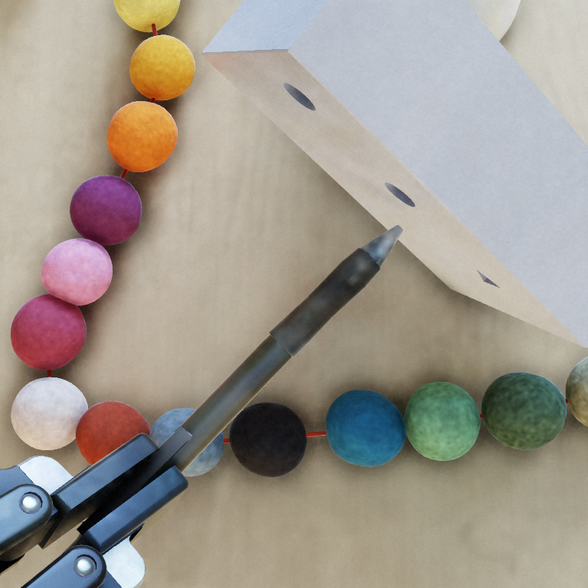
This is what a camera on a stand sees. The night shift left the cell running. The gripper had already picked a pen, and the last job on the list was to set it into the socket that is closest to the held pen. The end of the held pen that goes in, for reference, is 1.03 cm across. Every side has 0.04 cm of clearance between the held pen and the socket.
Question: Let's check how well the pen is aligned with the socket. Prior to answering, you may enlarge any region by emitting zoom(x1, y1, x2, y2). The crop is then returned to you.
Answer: zoom(310, 130, 530, 350)
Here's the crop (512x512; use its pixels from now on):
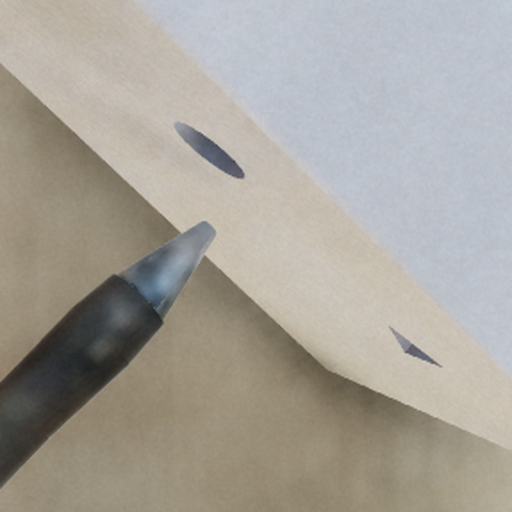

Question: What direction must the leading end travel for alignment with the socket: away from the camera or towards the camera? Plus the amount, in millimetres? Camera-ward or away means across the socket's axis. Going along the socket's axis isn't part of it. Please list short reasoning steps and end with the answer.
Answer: Leading end at (210, 226), socket at (209, 150)
Gap along the axis ≈ 5.9 mm
Pushed straight in, it lands at (239, 190)
Its miss has a component of 13.0 px away from the camera
Scale that way ≈ 1.63 px/mm
Offset = 13.0 / 1.63 = 8.0 mm
Final answer: towards, 8.0 mm

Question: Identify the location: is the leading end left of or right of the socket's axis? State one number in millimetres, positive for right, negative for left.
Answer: 6.1

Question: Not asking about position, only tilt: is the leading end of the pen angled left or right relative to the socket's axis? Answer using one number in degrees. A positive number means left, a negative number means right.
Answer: -6

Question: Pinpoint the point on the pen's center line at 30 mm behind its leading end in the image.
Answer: (46, 392)

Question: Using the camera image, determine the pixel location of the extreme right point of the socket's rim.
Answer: (245, 178)

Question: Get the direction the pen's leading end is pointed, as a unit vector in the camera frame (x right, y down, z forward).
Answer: [0.70, -0.71, 0.03]

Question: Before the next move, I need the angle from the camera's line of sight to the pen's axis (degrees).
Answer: 81 degrees
